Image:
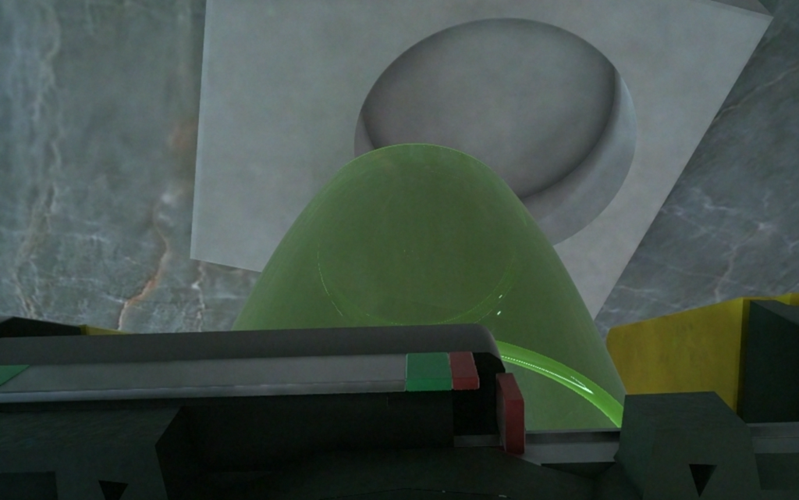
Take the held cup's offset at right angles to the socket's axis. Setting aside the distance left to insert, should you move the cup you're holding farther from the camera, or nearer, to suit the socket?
Nearer

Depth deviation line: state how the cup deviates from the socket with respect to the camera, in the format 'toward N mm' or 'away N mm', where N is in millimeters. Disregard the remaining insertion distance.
away 22 mm

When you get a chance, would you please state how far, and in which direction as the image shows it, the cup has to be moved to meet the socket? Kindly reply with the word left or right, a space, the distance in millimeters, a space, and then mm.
right 22 mm

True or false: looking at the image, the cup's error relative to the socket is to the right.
False

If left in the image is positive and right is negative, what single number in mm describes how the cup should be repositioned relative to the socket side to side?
-22 mm

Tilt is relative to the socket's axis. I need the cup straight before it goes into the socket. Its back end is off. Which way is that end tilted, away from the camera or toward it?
Toward the camera.
